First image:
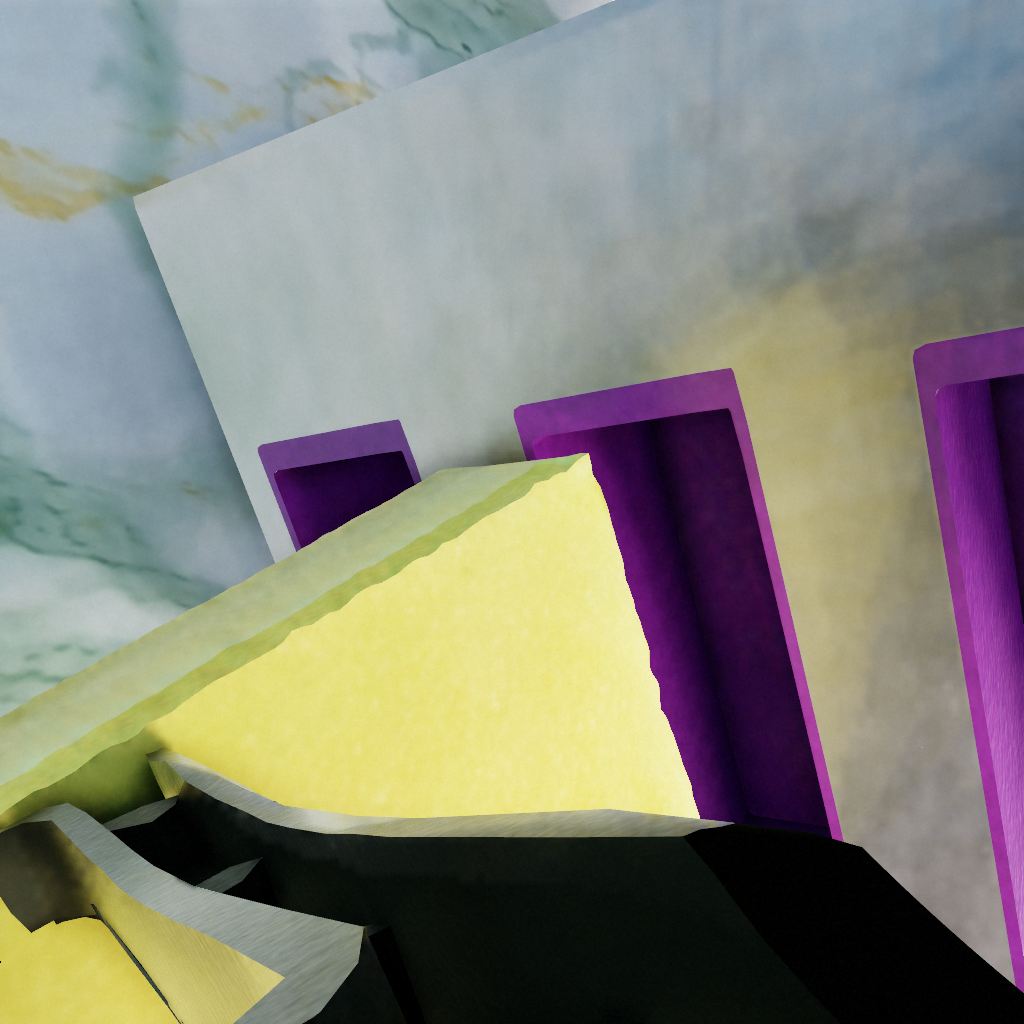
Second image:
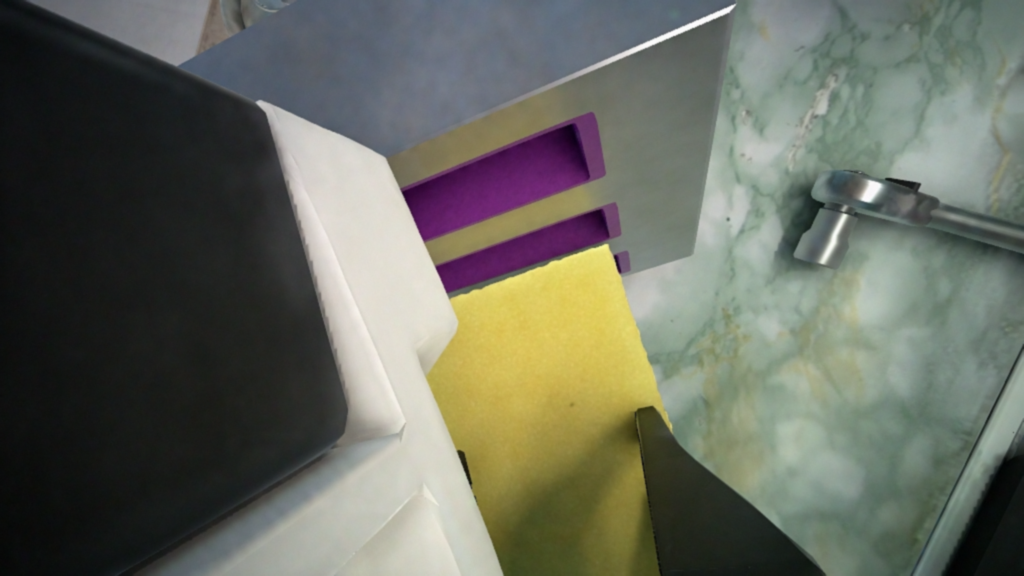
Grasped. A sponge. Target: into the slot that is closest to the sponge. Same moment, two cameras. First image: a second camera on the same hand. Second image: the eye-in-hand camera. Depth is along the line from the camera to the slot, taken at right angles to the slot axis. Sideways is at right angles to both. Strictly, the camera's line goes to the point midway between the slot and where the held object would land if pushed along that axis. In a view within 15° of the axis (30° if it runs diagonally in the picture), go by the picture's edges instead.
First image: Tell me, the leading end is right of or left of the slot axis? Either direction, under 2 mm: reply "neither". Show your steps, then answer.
Leading end at [609, 738], slot at [705, 726]
Gap along the axis ≈ 4.0 mm
Pushed straight in, it lands at [624, 718]
Its miss has a component of 71.5 px left
Scale that way ≈ 9.21 px/mm
Offset = 71.5 / 9.21 = 7.8 mm
Answer: left

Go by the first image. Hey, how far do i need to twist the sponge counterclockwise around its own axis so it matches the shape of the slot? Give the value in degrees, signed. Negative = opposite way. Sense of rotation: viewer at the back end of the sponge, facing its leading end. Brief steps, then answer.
Across its leading end, its midline runs from [518, 455] to [686, 974]
Matched to the slot, that would run from [523, 455] to [681, 972]
So it's rolled about 1° counterclockwise
Answer: -1

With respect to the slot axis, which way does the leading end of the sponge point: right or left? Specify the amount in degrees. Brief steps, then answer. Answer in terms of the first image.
Leading end at [609, 738]
10 mm back along its center line: [554, 792]
If it were straight, that would be at [569, 794]
The difference has a component of 14.3 px left
At about 9.76 px/mm, that's 14.3 / 9.76 = 1.5 mm
Its back end leans asin(1.5 / 10) = 9° that way, so its leading end points right
Answer: right, 9°

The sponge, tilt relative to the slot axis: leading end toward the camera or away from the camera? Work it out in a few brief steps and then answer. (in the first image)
If it were straight, the sponge would be seen about 46° from end-on
It's seen about 54° from end-on
Its back end leans 54 - 46 = 8° away from the camera, so its leading end points toward the camera
Answer: toward

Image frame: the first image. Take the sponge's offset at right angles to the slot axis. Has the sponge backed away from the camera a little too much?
Yes

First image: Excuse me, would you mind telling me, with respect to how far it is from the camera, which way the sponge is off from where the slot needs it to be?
Too far from the camera
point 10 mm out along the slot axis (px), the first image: [670, 783]
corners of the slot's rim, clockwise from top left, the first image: [528, 434], [736, 407], [868, 995], [682, 956]
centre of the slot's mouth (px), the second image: [496, 261]
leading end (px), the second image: [507, 282]
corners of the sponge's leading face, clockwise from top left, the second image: [401, 313], [607, 242], [612, 251], [430, 313]
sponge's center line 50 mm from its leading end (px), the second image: [553, 434]
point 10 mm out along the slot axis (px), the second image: [503, 291]
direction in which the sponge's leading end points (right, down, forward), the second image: [-0.29, -0.95, 0.13]
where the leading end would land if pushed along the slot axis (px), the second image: [505, 271]

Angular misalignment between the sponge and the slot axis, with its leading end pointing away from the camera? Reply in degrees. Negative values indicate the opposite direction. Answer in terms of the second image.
-11

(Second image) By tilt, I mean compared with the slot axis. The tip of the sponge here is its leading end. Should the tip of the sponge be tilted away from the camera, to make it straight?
Yes

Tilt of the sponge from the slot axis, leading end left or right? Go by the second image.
left
